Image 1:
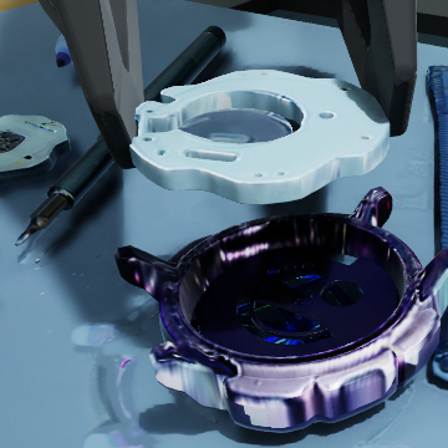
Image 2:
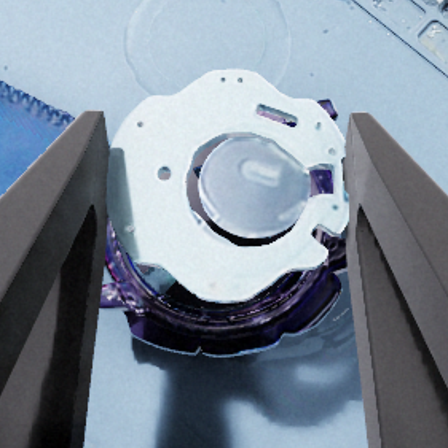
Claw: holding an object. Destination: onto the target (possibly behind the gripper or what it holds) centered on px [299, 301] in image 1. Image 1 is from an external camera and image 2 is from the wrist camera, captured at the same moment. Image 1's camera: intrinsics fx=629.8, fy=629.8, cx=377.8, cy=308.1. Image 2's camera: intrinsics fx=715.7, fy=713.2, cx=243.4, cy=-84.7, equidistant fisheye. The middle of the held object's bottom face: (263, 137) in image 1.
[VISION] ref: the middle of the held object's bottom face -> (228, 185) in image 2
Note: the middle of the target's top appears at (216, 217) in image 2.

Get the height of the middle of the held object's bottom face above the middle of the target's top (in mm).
32.6 mm
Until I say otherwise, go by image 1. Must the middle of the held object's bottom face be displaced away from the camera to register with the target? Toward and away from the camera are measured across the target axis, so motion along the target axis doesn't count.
No
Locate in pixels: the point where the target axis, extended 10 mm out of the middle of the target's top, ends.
(294, 258)
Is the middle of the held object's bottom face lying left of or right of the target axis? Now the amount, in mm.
Left, 2.8 mm
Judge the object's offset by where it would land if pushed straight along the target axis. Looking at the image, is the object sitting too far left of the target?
Yes
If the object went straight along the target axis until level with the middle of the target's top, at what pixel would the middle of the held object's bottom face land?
(284, 299)
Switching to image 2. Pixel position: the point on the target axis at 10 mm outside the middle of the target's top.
(215, 206)
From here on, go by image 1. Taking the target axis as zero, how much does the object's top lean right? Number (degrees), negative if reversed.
1.5
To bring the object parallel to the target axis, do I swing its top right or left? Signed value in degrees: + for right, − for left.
-1.5
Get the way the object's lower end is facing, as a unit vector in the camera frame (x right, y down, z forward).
[-0.03, 0.75, 0.66]
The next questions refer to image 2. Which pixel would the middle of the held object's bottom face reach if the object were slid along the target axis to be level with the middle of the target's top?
(229, 224)
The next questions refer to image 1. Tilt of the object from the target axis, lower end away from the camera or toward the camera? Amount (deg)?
Away, 1.9°
